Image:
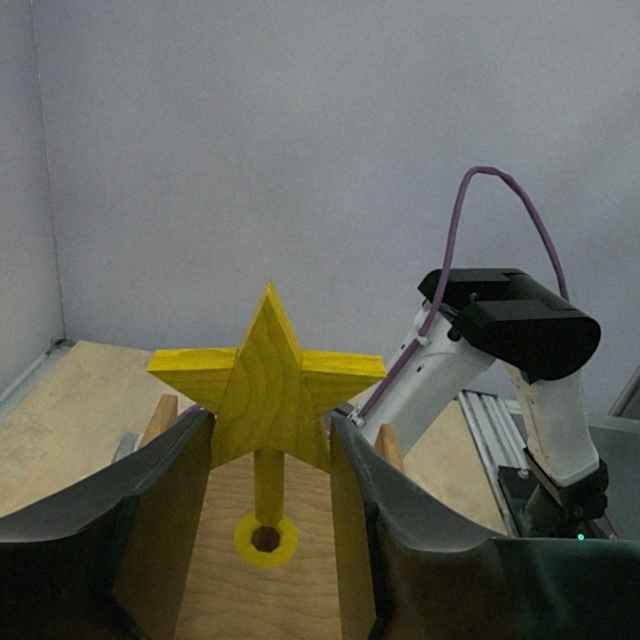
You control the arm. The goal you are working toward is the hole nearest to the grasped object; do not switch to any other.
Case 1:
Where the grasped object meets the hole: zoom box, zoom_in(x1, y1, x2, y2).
zoom_in(190, 430, 350, 590)
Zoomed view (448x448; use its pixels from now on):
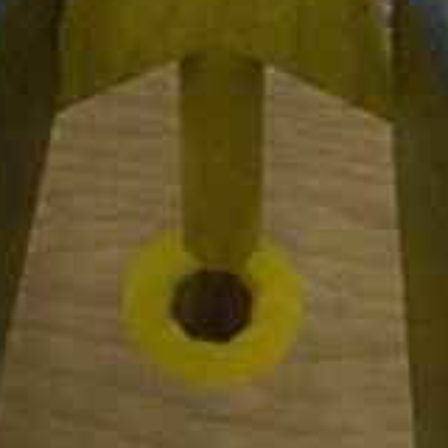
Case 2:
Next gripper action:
Tilt the grasped object's upper end 7° right, pivoting on its leading end. Then guide it straight in.
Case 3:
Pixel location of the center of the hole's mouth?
(213, 299)
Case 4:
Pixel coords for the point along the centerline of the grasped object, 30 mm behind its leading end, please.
(222, 77)
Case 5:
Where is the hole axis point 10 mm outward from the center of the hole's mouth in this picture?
(222, 251)
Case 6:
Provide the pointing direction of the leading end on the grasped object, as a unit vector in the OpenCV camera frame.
[-0.05, 0.88, 0.48]
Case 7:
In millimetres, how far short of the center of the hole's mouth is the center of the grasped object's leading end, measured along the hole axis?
11.1 mm
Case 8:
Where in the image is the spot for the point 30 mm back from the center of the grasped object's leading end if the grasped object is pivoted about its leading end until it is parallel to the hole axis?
(254, 81)
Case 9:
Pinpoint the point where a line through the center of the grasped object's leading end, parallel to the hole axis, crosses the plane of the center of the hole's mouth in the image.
(212, 300)
